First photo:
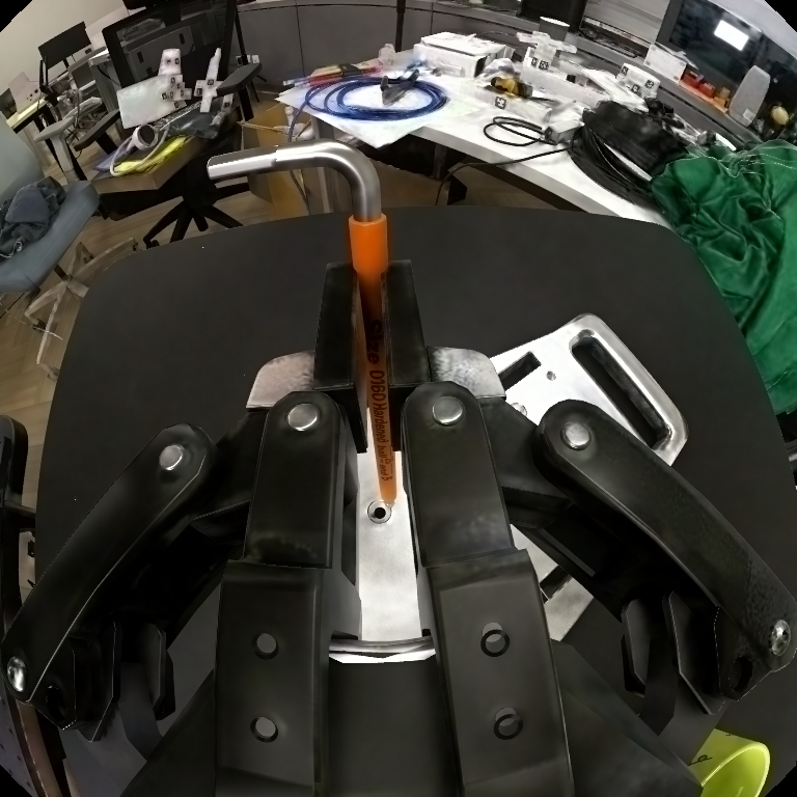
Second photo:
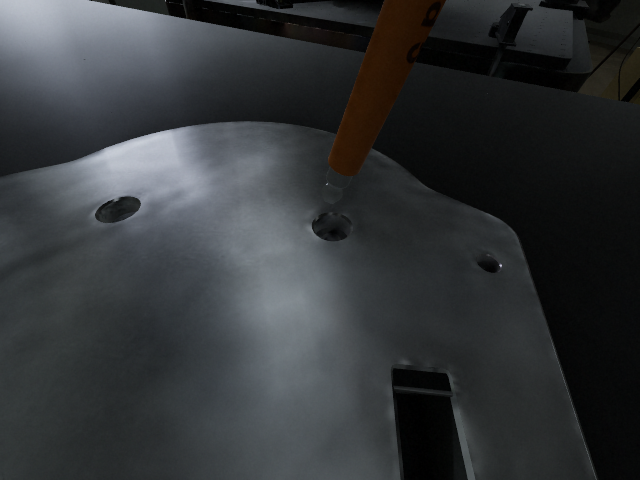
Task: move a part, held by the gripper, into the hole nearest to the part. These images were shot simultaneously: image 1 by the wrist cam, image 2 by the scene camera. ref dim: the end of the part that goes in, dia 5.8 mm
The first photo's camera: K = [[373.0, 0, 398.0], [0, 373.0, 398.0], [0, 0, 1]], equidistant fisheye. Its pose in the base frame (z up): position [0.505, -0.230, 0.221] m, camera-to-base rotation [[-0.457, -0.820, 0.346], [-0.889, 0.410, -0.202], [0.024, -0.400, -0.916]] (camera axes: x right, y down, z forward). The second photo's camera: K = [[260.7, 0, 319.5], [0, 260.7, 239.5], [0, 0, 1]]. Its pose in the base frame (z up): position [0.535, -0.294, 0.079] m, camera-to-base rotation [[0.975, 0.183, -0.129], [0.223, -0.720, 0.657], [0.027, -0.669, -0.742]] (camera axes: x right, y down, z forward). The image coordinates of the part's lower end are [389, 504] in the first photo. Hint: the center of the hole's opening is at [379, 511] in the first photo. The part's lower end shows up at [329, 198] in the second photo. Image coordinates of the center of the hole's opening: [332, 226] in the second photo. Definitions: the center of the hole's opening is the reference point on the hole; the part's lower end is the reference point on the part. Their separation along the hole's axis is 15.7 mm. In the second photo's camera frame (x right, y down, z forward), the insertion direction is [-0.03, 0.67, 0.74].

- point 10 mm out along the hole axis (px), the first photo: [379, 509]
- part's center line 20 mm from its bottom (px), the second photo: [358, 131]
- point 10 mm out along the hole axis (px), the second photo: [334, 201]
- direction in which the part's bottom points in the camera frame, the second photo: [-0.26, 0.54, 0.81]
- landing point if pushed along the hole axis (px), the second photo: [326, 238]
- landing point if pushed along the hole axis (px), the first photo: [389, 507]
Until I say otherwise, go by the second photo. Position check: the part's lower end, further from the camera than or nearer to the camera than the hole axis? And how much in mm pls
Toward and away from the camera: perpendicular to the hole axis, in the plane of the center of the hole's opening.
6 mm nearer
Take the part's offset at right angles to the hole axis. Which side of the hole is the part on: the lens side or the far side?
the lens side
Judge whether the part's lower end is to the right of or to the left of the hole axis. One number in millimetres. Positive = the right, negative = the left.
-1
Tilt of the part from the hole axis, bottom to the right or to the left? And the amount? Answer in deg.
14° left
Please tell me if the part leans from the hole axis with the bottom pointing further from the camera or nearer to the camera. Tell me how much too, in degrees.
7° further
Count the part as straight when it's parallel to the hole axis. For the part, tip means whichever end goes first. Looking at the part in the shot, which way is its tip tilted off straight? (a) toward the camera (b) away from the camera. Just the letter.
b
